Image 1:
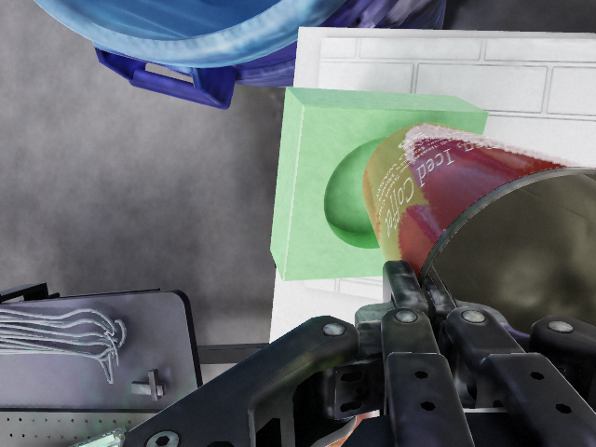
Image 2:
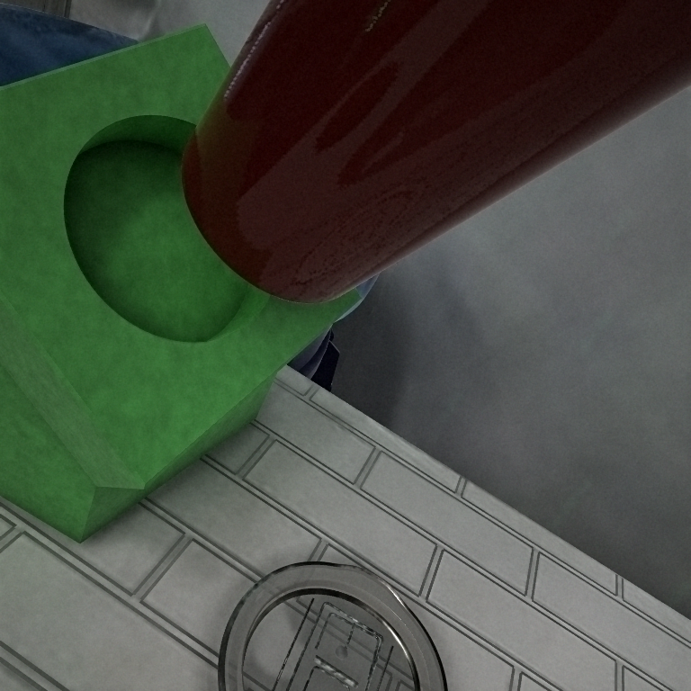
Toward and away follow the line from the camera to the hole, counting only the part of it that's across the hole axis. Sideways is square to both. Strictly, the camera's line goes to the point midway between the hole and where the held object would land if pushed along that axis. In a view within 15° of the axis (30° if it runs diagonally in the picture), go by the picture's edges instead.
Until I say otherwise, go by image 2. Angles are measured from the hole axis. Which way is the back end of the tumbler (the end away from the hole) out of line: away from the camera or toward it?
Away from the camera
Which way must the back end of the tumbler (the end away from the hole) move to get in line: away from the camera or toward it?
Toward it
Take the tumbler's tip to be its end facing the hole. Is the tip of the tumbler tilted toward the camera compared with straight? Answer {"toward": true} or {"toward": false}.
{"toward": true}
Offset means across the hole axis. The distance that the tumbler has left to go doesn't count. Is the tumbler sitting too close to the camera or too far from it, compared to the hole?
Too far
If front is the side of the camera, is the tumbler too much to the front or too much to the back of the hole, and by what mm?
Too much to the back, 19.0 mm.
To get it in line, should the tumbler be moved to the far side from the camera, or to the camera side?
To the camera side, 19.0 mm.
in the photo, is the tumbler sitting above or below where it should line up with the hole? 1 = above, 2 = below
2
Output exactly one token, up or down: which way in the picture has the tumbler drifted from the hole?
down
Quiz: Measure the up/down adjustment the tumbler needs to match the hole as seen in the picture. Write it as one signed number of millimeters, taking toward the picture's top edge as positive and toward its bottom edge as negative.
+9.8 mm
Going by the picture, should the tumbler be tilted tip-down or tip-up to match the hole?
tip-up
